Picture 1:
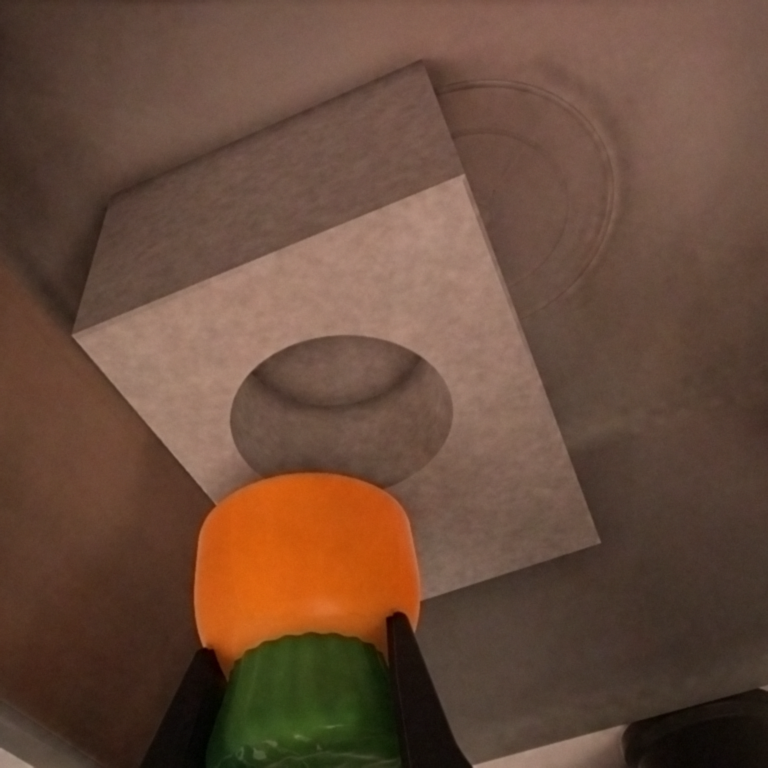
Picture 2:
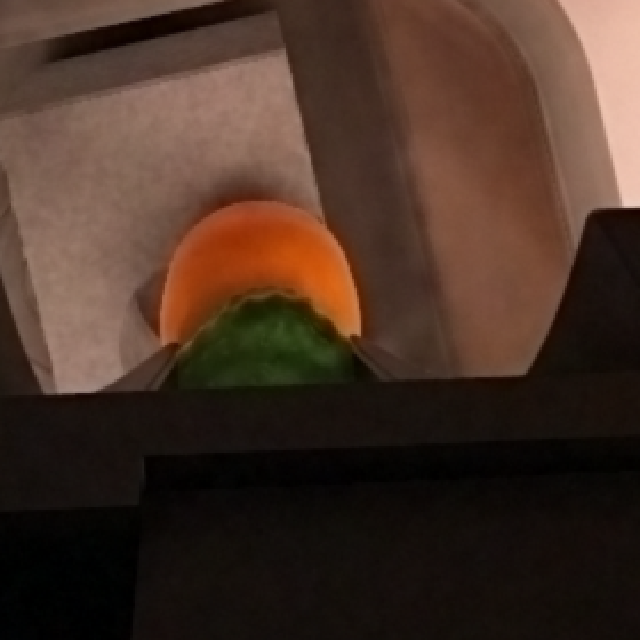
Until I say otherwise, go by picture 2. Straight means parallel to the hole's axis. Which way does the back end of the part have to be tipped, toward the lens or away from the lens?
Away from the lens
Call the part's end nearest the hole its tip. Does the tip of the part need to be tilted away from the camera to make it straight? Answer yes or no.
no
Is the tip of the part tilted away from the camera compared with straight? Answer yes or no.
yes
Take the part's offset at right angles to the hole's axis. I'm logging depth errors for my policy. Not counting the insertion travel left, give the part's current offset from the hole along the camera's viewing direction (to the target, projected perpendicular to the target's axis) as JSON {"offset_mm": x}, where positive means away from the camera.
{"offset_mm": -16.2}
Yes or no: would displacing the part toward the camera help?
No
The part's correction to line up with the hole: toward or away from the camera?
Away
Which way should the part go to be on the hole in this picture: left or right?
left
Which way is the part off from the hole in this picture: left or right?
right
